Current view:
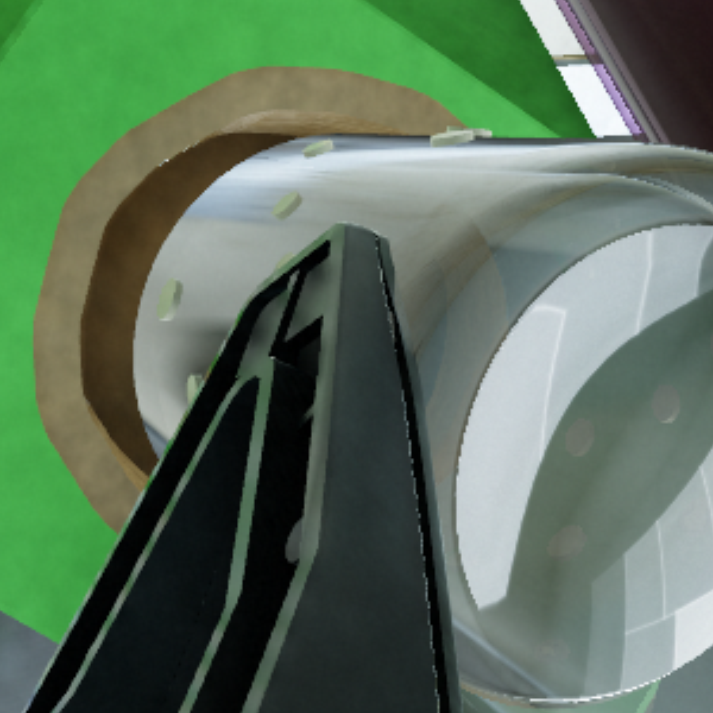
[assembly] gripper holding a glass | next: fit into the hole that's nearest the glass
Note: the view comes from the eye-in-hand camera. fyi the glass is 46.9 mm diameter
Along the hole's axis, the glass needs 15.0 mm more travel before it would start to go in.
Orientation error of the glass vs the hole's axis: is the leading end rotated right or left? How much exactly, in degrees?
Left, 13°
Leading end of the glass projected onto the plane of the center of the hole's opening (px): (309, 334)
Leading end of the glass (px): (333, 342)
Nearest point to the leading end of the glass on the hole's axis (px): (333, 341)
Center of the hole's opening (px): (309, 334)
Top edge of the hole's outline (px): (309, 107)
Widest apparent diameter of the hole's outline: 453 px
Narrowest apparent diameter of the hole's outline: 440 px
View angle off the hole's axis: 10°
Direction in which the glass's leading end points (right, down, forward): [-0.47, -0.10, 0.88]

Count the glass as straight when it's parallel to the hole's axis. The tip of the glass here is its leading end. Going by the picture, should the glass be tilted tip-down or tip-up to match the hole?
tip-down

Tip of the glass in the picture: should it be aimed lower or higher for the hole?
lower
